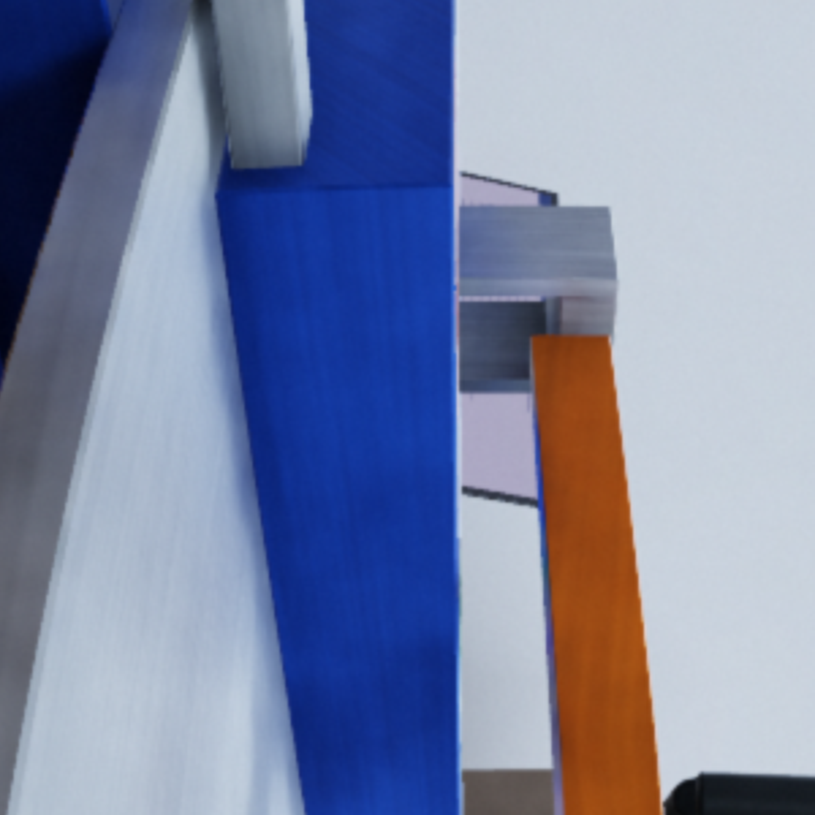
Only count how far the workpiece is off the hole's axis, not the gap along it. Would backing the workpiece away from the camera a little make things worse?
No
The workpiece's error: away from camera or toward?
Toward the camera.
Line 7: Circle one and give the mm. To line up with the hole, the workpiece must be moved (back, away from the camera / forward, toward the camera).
Back, away from the camera, 0.6 mm
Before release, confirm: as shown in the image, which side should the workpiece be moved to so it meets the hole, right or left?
Left
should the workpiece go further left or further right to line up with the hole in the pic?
further left
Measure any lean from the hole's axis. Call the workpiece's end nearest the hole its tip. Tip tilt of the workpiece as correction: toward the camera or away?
As correction, the tip should be tilted 8° away from the camera.
